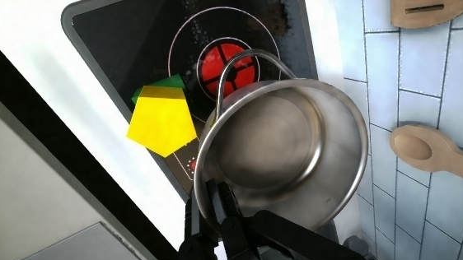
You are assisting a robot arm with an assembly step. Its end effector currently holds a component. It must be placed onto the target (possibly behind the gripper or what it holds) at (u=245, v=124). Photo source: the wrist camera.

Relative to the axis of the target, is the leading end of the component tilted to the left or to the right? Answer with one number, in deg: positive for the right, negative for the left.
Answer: 3.0
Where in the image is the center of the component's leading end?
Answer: (265, 146)
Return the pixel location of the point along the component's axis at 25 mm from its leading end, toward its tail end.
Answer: (275, 158)
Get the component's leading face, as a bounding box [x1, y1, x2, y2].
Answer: [206, 87, 316, 195]
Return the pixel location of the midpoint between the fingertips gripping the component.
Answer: (210, 197)
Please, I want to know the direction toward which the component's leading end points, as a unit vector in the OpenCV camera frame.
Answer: [-0.31, -0.38, 0.87]
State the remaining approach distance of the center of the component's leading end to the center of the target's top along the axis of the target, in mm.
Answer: 58.5 mm
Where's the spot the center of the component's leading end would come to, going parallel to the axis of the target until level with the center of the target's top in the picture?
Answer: (244, 124)
